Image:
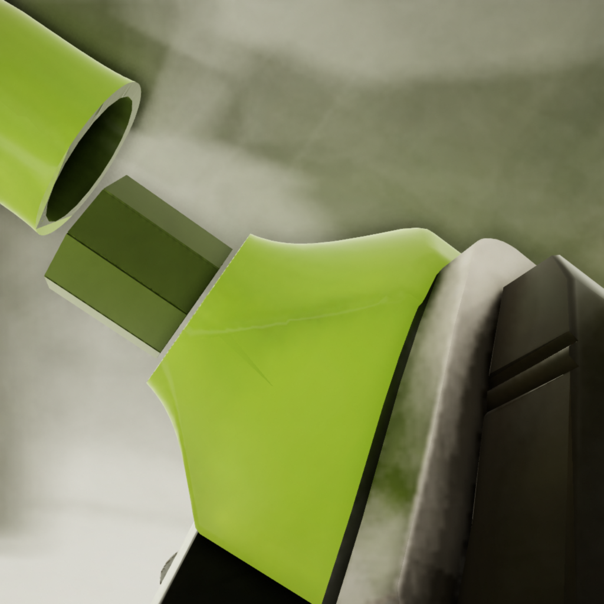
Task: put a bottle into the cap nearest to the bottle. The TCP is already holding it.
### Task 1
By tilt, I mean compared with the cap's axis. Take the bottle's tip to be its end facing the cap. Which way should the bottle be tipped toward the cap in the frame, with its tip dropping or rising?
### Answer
dropping
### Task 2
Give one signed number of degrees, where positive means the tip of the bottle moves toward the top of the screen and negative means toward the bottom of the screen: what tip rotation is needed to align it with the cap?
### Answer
-1.9
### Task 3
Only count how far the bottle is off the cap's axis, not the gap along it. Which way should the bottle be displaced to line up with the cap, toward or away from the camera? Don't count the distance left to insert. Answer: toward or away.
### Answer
away
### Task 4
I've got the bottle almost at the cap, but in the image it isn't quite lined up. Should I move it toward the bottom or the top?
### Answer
top
